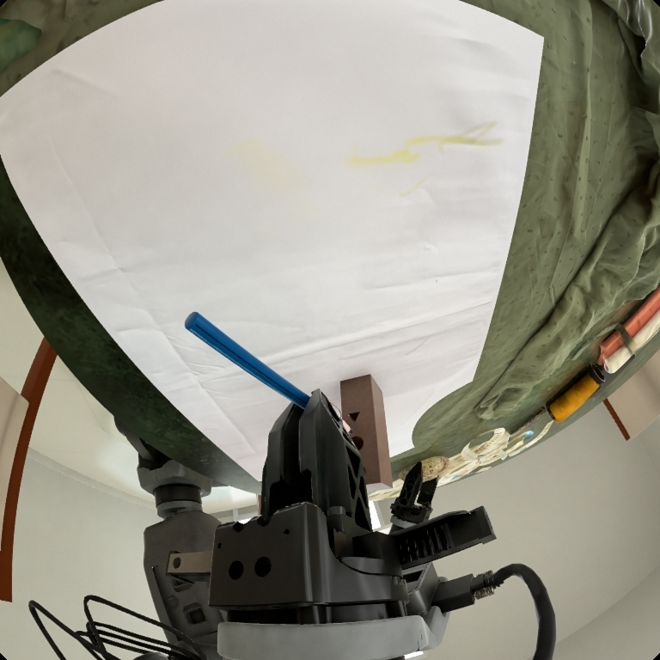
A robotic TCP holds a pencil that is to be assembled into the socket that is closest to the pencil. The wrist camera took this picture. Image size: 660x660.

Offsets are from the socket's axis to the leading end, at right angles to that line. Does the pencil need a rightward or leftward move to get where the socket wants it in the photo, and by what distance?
Leftward, 2.7 mm

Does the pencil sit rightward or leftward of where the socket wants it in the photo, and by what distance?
Rightward, 2.7 mm

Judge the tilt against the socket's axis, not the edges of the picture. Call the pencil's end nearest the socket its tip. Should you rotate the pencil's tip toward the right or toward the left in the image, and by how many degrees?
Toward the left, 4°

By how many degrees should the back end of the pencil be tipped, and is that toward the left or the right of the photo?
4°, toward the right.

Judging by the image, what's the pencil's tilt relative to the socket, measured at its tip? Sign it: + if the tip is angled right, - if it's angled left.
4°

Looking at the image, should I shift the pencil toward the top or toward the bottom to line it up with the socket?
Shift it toward the bottom of the image.

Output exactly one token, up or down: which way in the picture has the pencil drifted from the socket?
up
